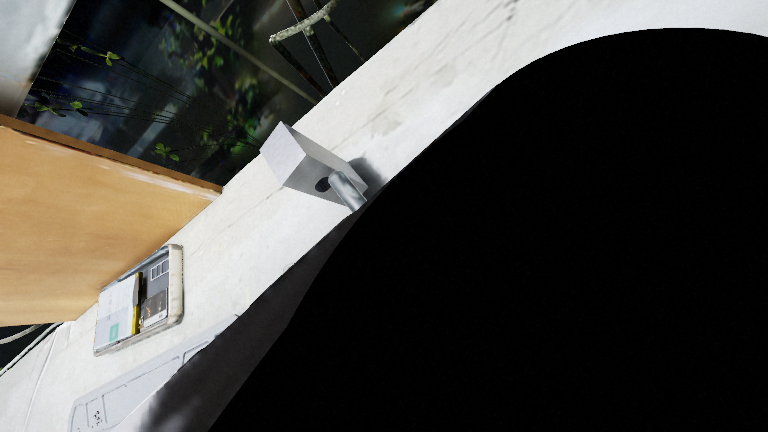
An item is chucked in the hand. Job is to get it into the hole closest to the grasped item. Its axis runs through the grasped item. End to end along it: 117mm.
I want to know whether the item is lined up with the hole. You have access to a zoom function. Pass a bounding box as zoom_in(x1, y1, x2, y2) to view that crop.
zoom_in(290, 100, 390, 200)
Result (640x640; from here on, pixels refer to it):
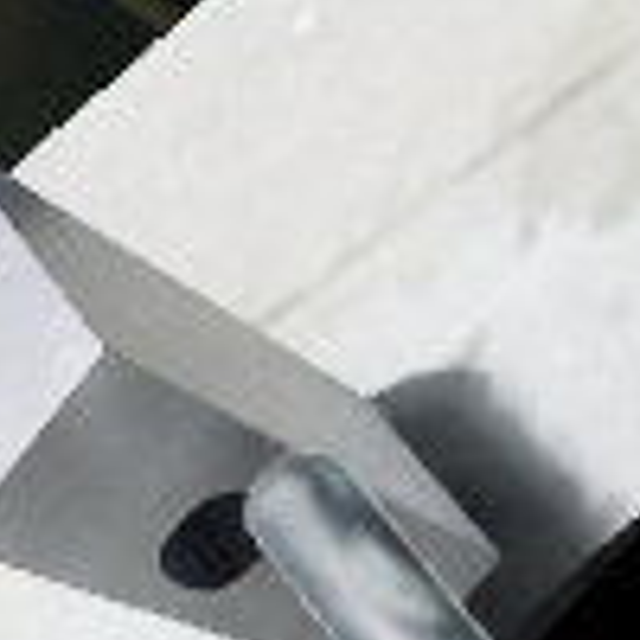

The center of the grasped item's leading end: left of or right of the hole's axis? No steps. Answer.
right

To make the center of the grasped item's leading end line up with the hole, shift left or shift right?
left

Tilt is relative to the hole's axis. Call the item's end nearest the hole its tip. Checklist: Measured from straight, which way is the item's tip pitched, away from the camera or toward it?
The tip is pitched 14° toward the camera.

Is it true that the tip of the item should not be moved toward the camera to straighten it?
Yes

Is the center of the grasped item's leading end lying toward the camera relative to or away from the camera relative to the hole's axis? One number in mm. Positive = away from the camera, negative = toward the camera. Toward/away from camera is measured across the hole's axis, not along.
-8

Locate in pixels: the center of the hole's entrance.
[220, 542]

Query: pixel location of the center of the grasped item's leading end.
[282, 477]

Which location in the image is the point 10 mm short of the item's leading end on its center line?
[359, 574]

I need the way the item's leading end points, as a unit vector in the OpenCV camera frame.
[-0.62, -0.76, 0.20]

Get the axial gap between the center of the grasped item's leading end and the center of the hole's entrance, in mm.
5

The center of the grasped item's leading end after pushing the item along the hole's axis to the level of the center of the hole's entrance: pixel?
[249, 435]

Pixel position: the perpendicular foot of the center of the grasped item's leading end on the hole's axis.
[251, 584]
